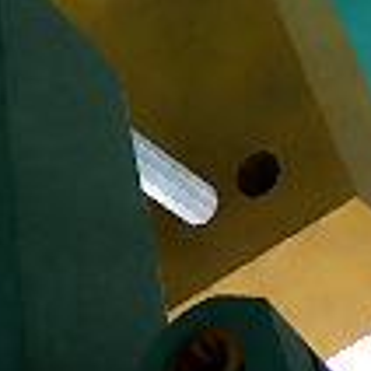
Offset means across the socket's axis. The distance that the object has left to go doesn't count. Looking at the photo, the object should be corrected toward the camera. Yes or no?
Yes

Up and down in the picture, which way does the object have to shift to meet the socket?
Up

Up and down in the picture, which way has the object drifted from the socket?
Down
